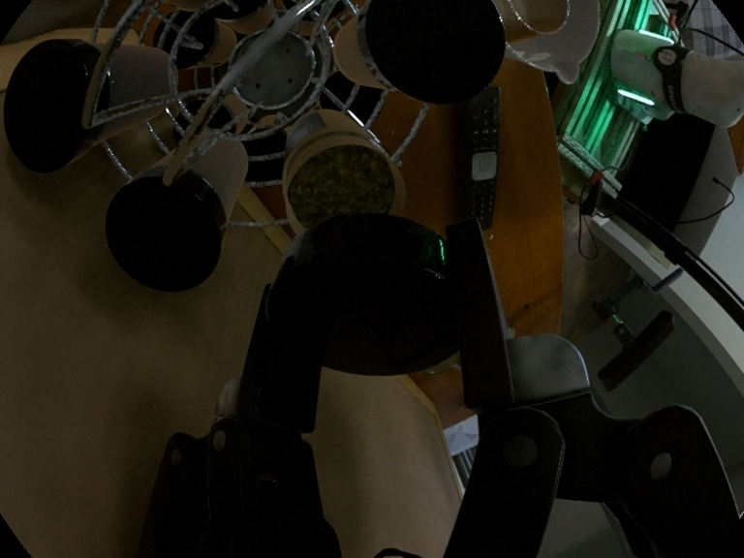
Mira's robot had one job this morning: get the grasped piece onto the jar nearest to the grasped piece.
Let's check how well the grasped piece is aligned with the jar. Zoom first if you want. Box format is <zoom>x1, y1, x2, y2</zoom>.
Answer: <zoom>170, 40, 570, 440</zoom>
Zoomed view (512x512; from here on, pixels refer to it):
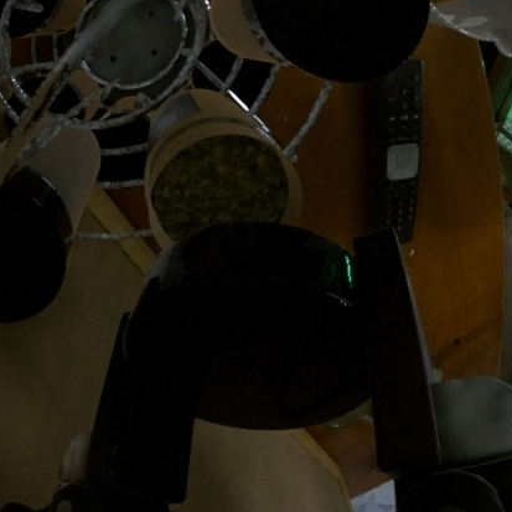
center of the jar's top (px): [223, 198]
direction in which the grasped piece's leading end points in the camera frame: [0.07, -0.74, 0.67]
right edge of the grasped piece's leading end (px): [380, 305]
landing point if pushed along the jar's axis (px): [223, 220]
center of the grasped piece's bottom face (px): [258, 319]

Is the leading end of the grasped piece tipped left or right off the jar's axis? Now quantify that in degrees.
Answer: 19° right

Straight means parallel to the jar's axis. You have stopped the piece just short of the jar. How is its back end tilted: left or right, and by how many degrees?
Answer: Left, 19°
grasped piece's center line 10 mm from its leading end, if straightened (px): [272, 357]

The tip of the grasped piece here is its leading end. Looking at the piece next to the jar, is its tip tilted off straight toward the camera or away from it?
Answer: Its tip is tilted off toward the camera.
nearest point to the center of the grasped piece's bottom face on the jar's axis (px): [260, 291]

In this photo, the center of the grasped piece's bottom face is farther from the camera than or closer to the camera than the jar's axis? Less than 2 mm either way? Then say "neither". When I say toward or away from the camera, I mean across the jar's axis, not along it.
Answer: farther

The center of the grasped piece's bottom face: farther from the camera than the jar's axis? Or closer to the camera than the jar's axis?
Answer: farther
